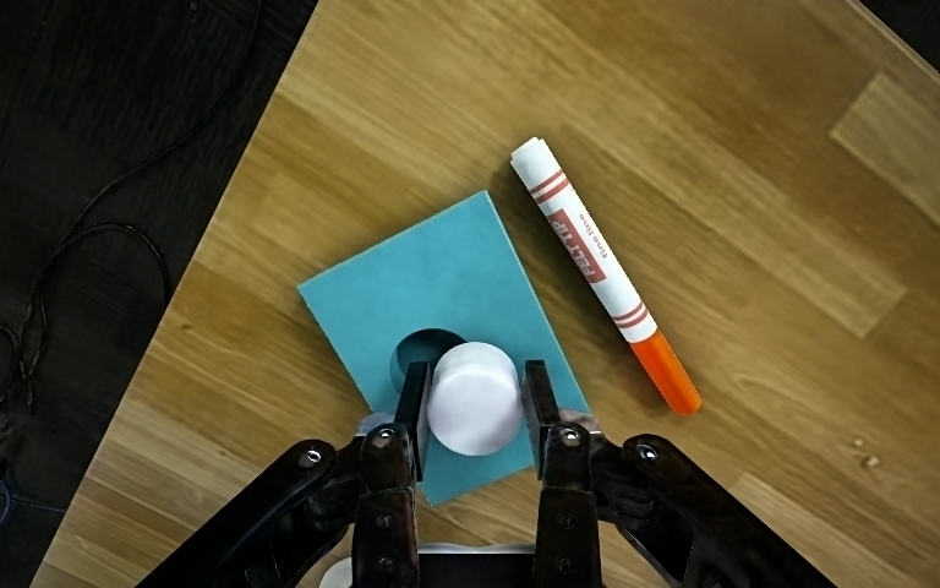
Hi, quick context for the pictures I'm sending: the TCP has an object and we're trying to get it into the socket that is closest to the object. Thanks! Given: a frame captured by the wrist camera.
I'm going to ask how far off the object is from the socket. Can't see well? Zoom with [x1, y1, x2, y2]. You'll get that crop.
[310, 190, 630, 510]
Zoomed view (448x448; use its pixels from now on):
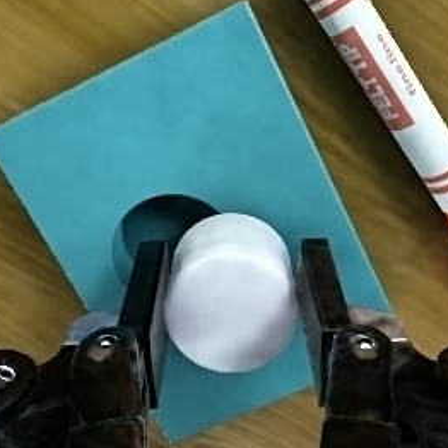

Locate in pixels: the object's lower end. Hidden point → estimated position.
[231, 268]

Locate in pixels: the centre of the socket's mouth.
[174, 253]

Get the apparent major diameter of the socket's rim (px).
126

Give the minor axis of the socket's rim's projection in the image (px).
115

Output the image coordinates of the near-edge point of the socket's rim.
[179, 194]

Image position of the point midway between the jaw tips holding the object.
[231, 267]

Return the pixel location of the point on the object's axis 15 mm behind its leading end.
[231, 294]

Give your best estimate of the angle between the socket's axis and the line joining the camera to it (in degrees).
26

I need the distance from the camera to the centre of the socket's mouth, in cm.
17.0 cm

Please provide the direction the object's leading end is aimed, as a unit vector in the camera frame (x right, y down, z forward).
[0.02, -0.25, 0.97]

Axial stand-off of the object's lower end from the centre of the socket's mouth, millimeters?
1.1 mm

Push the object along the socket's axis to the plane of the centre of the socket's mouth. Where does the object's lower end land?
[231, 266]

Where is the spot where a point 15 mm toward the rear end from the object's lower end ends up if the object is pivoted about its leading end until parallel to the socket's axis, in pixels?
[231, 294]

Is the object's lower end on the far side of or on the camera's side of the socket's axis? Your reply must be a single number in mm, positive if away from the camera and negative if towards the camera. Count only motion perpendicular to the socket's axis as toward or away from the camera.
2.3

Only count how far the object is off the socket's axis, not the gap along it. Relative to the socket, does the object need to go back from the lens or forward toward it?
Forward toward the lens, 2.3 mm.

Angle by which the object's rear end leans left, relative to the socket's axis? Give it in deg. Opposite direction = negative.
0

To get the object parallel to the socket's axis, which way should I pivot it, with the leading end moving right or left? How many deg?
0 degrees

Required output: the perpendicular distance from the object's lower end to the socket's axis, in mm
17.1
